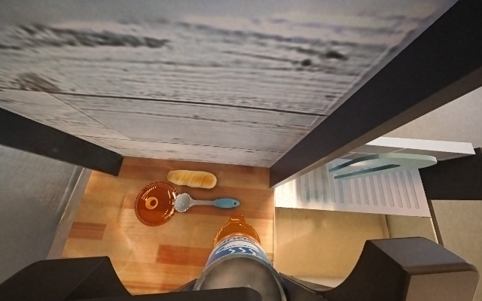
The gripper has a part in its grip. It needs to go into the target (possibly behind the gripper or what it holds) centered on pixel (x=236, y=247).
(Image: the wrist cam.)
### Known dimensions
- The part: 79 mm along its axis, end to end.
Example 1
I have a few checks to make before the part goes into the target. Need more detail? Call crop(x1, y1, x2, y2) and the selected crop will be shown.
crop(160, 131, 330, 301)
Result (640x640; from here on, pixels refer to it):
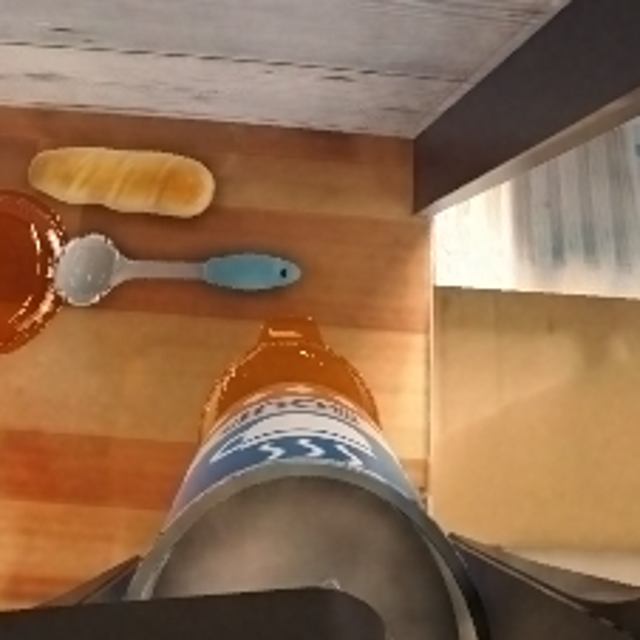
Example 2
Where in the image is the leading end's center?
(294, 503)
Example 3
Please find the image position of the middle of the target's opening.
(290, 439)
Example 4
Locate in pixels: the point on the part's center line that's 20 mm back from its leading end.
(295, 534)
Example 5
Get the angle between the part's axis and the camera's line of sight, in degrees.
19
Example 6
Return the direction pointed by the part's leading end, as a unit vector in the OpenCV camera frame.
[-0.04, 0.31, 0.95]
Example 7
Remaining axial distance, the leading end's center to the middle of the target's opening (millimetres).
Unclear from this far: probably 79 to 111 mm. A closer look would settle it.
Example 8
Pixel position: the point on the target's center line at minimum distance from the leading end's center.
(295, 546)
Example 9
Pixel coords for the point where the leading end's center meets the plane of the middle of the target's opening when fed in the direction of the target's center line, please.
(289, 413)
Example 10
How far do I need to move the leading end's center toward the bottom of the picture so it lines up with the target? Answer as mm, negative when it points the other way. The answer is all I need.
10.6
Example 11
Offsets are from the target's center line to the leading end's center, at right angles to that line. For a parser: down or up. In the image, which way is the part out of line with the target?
up
